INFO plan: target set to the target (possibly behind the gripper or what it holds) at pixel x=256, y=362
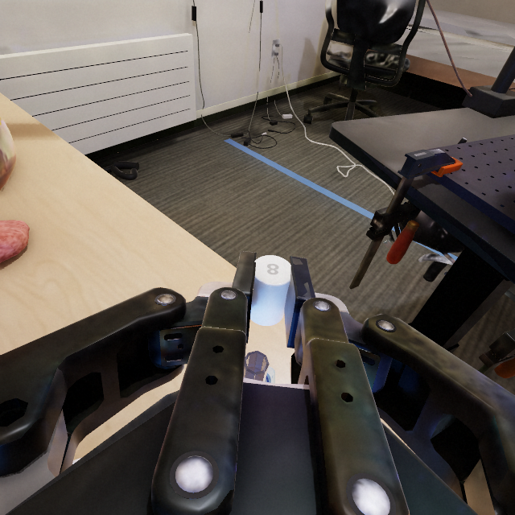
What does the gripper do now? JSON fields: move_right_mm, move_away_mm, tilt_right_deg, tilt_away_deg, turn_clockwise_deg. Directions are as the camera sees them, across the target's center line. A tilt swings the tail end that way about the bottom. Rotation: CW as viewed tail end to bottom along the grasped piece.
{"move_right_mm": 0.3, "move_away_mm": -9.3, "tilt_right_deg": 0, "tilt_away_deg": -1, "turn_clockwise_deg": 0}
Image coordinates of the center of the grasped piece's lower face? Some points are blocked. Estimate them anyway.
(265, 309)
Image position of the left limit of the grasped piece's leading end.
(246, 306)
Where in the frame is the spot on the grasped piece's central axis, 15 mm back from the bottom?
(269, 289)
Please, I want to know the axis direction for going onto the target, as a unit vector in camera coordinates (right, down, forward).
[-0.09, 0.70, 0.70]
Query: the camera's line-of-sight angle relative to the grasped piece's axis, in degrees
37
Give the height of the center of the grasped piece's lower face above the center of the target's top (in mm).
33.4
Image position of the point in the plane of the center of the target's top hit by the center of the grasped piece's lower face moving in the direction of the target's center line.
(258, 346)
